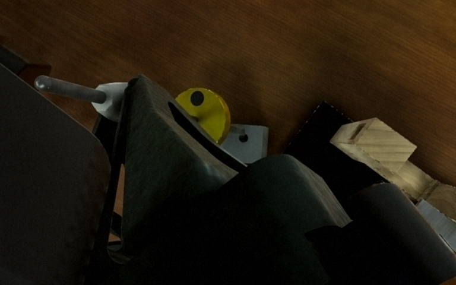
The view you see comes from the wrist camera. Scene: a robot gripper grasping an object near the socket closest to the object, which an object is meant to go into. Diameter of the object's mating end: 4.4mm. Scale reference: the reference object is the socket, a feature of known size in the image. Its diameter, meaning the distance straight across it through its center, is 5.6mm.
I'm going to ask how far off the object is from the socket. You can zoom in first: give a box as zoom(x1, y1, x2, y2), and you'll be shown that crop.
zoom(170, 70, 270, 170)
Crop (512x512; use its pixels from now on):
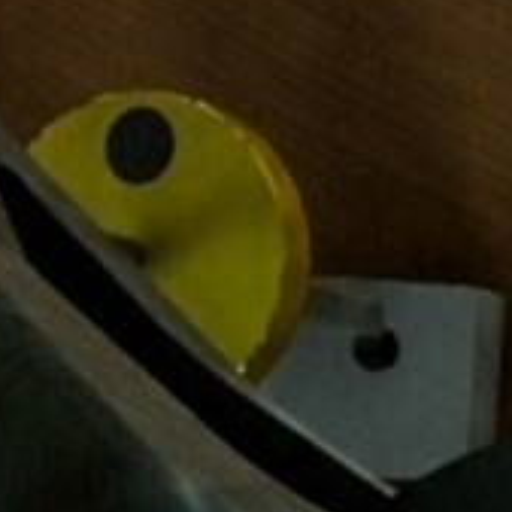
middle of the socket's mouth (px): (375, 348)
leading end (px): (378, 318)
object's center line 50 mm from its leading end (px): (197, 274)
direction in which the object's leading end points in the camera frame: [0.38, 0.06, 0.92]
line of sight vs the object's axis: 20.7 degrees
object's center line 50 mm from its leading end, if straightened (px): (314, 312)
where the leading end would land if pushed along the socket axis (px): (379, 319)
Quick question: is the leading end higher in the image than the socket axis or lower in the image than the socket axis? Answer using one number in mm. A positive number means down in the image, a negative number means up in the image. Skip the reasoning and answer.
-3.5
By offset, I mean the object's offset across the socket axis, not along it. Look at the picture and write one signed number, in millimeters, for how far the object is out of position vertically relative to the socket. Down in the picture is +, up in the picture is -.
-3.5 mm
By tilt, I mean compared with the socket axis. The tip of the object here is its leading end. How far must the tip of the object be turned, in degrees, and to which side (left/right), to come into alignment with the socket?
13.3 degrees, left
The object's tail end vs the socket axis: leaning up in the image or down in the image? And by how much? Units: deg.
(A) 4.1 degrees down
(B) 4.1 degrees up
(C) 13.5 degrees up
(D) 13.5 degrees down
B
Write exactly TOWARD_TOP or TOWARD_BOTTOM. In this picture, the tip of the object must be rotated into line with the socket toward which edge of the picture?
TOWARD_TOP
